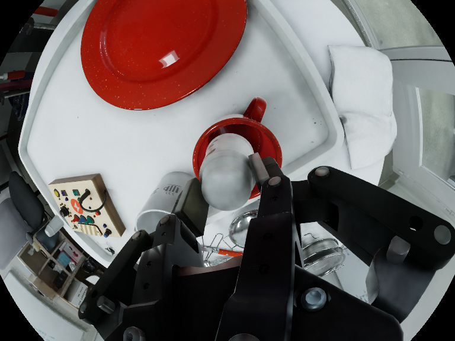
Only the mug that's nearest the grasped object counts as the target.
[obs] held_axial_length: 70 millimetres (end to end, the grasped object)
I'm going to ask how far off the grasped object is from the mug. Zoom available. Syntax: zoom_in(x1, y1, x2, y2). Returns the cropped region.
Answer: zoom_in(150, 70, 320, 240)
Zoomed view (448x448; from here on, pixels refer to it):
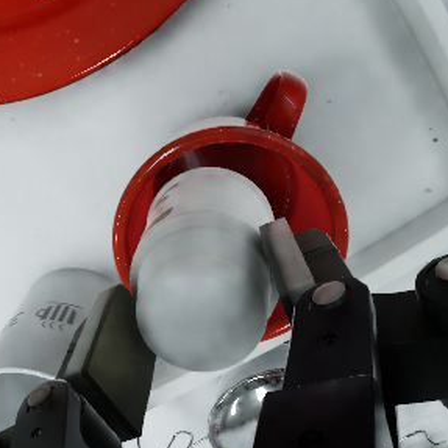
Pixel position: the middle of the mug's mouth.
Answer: [231, 249]
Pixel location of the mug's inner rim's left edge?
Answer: [123, 255]
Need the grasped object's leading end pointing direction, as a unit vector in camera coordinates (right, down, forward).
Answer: [0.04, -0.37, 0.93]
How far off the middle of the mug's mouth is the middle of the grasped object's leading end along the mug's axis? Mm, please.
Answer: 5.5 mm
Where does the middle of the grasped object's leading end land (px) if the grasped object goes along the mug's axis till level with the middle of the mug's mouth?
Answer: [210, 223]
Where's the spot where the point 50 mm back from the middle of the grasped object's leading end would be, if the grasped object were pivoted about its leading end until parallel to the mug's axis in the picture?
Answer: [210, 298]
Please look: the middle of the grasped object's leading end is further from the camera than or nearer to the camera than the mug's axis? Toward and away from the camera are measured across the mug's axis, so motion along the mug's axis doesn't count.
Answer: nearer
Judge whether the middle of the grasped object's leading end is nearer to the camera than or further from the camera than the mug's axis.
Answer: nearer
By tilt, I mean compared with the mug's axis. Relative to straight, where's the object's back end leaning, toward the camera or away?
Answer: It's leaning toward the camera.
